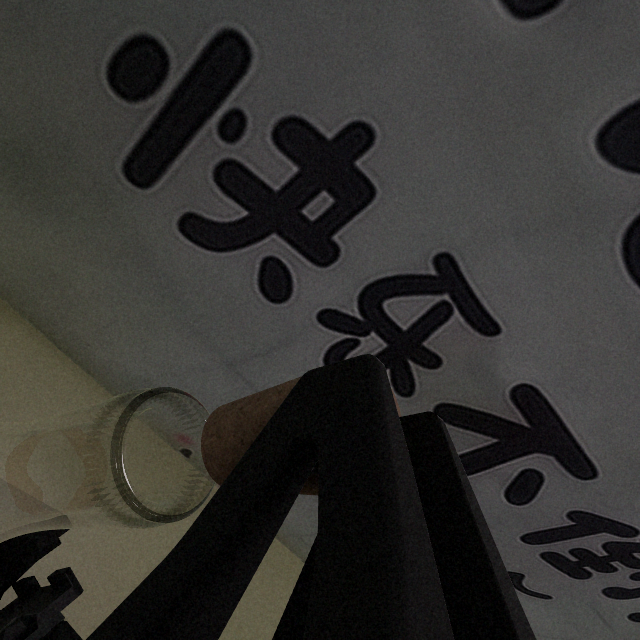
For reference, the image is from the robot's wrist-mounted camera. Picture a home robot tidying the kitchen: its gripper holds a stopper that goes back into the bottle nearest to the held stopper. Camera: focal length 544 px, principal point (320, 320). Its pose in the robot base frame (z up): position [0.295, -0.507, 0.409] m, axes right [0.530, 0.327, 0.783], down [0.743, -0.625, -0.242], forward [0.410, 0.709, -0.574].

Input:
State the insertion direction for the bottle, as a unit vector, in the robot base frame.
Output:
[0.00, 0.00, -1.00]
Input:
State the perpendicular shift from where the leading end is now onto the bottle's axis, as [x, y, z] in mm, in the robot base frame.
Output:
[-3.1, -2.2, 0.0]
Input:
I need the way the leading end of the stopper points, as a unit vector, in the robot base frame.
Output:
[0.00, 0.01, -1.00]
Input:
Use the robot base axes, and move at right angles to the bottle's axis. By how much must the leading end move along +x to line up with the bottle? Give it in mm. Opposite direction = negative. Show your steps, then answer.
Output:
Move down in the image ≈ -0.7 mm, along [0.72, -0.69, 0.00]
Move farther from the camera ≈ -3.7 mm, along [0.69, 0.72, 0.00]
x: -0.7 × 0.72 + -3.7 × 0.69 = -3.1 mm
Final answer: -3.1
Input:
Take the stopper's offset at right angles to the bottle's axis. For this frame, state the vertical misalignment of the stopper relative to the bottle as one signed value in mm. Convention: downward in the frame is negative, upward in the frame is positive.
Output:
-0.7 mm
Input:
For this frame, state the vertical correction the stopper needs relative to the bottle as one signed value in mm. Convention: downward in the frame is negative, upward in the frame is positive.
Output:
+0.7 mm
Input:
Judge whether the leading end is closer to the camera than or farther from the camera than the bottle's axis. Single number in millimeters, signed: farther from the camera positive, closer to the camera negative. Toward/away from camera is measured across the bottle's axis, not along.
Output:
3.7
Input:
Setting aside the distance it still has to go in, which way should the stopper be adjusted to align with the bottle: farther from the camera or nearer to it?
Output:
Nearer
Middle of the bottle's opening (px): (174, 451)
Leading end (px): (231, 446)
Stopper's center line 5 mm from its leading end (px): (248, 443)
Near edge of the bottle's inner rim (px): (127, 459)
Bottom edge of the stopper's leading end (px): (236, 489)
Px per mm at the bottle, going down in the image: 4.9
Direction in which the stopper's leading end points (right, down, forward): [-0.78, 0.24, 0.58]
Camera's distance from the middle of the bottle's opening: 12.0 cm
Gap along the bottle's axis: 13.1 mm
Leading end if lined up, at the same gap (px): (216, 444)
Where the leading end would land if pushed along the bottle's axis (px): (188, 452)
